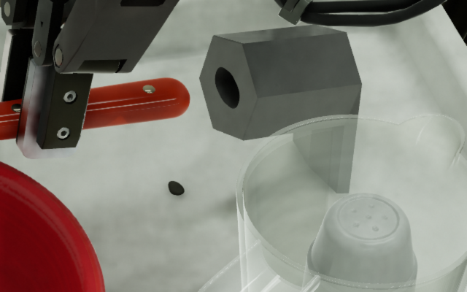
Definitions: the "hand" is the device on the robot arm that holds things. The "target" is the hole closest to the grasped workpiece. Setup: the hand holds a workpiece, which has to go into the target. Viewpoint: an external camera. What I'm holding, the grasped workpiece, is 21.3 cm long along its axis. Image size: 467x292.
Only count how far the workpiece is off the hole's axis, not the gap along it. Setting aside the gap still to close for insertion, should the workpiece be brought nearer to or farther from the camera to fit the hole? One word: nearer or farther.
farther
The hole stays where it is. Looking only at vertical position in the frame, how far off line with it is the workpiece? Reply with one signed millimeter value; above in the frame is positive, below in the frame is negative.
-1 mm
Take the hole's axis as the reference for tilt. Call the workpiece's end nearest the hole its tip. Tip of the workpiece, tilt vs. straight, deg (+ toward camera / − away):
7°
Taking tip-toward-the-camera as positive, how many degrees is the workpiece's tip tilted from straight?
7 degrees
